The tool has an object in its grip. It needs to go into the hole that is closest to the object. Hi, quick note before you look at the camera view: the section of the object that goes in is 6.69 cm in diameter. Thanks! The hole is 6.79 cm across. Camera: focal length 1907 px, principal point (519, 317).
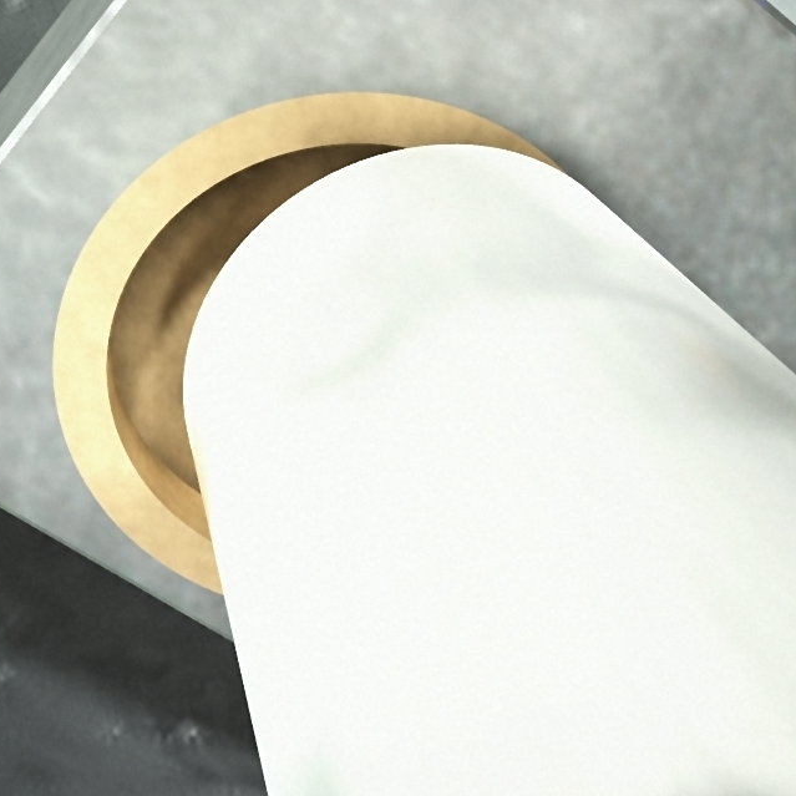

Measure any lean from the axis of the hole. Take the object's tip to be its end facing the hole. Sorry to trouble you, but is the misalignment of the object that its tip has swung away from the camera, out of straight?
No
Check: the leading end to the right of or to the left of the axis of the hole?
right
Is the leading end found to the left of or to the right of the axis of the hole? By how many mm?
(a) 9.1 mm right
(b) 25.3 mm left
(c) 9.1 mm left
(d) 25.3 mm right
a
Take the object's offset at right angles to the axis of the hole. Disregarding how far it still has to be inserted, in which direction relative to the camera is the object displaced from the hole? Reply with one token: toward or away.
toward
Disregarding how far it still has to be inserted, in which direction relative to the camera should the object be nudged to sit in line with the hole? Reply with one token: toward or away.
away
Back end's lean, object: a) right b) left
a
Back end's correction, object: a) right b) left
b
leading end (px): (417, 356)
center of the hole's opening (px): (352, 370)
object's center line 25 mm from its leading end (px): (475, 454)
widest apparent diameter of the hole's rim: 484 px
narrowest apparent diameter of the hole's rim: 427 px
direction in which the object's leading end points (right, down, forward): [-0.34, -0.48, 0.81]
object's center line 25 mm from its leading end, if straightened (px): (439, 445)
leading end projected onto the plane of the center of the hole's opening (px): (411, 334)
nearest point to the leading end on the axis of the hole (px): (357, 392)
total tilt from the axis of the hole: 11.4°
